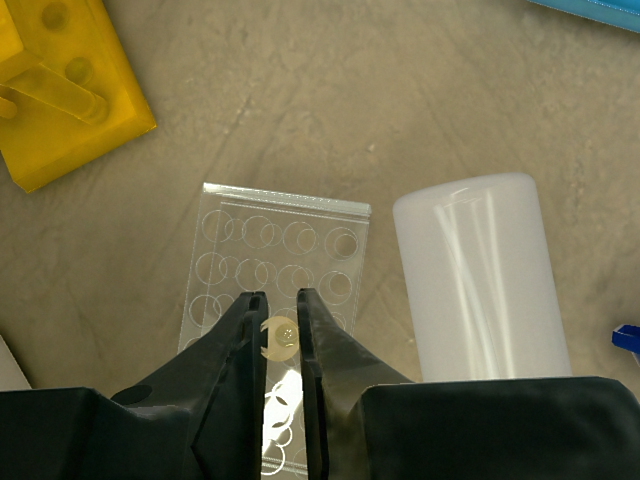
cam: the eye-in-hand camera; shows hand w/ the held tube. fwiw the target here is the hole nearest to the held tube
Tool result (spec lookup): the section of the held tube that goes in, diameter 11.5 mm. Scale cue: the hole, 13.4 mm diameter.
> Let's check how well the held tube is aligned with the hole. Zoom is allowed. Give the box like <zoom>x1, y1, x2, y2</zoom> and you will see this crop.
<zoom>240, 280, 340, 380</zoom>
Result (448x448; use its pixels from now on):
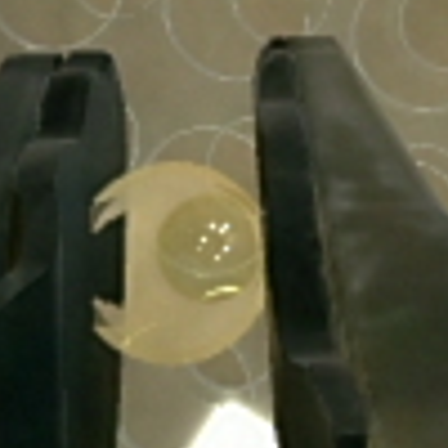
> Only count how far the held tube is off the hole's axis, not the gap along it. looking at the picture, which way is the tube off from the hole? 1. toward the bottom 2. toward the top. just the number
1
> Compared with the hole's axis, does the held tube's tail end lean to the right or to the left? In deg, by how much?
right, 9.1°
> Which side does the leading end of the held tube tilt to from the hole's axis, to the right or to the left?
left
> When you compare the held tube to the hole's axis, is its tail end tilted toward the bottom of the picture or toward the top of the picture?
up
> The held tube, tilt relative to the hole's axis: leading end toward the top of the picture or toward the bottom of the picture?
down
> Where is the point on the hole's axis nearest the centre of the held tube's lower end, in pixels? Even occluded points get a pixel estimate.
[202, 205]
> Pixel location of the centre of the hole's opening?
[207, 201]
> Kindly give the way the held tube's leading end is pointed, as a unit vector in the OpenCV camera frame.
[-0.03, 0.18, 0.98]
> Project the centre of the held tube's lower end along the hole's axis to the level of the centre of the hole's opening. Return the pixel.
[216, 242]
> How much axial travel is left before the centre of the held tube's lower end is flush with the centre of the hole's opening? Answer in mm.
Can't tell exactly when looking along the axis: about 0 to 13 mm. A side view would help.
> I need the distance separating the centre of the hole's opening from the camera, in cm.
21.3 cm
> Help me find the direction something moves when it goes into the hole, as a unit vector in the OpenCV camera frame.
[0.12, 0.03, 0.99]
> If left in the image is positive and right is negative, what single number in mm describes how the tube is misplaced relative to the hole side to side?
-0.8 mm
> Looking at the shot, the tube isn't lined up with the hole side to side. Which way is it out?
Right
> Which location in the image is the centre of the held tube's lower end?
[211, 246]
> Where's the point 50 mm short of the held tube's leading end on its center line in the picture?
[189, 255]
